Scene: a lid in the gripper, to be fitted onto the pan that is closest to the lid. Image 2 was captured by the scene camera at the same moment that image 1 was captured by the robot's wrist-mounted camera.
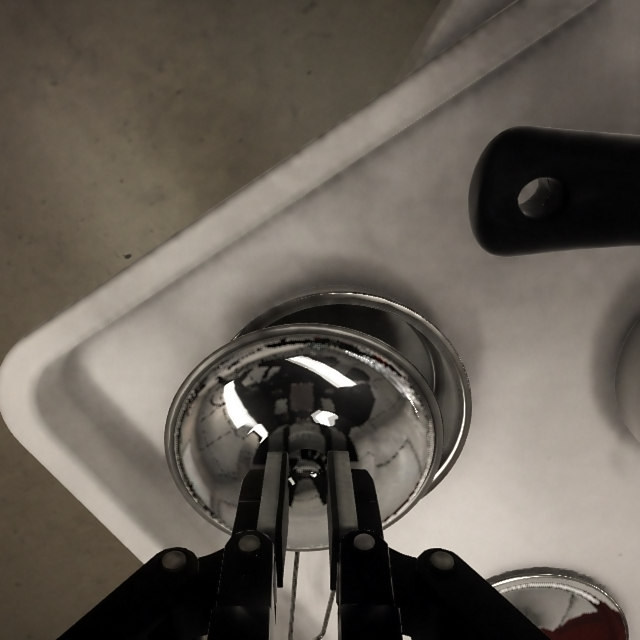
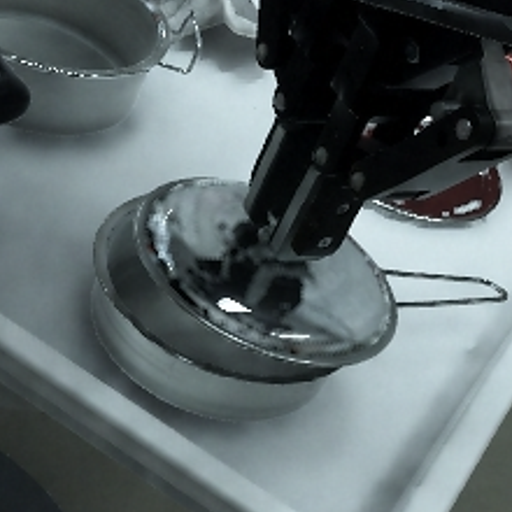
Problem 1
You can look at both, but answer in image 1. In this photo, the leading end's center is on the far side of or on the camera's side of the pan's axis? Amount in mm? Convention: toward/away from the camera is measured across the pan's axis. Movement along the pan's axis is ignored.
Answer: Far side, 1 mm

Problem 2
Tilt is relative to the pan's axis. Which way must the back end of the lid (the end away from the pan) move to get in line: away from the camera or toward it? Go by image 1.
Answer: Toward it

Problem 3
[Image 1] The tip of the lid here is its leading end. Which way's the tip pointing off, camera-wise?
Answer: Toward the camera.

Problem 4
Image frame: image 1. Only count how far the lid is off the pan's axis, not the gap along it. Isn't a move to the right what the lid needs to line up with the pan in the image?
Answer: Yes

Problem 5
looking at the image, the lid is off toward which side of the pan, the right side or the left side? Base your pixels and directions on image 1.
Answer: the left side
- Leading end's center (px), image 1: (305, 445)
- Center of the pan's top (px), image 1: (338, 418)
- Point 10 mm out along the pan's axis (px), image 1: (340, 433)
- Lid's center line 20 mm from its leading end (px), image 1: (306, 485)
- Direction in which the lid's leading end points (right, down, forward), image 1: [-0.04, -0.44, 0.90]
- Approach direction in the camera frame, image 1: [-0.03, -0.37, 0.93]
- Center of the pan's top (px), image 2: (232, 280)
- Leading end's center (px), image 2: (266, 269)
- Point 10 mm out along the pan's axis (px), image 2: (241, 258)
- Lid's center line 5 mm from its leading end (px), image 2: (271, 258)
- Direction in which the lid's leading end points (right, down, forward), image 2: [-0.38, 0.78, 0.49]
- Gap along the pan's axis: 16 mm
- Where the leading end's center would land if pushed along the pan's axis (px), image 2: (251, 303)
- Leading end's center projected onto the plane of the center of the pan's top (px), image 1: (305, 422)

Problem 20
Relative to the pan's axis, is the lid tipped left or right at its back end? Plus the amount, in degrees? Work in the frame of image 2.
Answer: Right, 3°
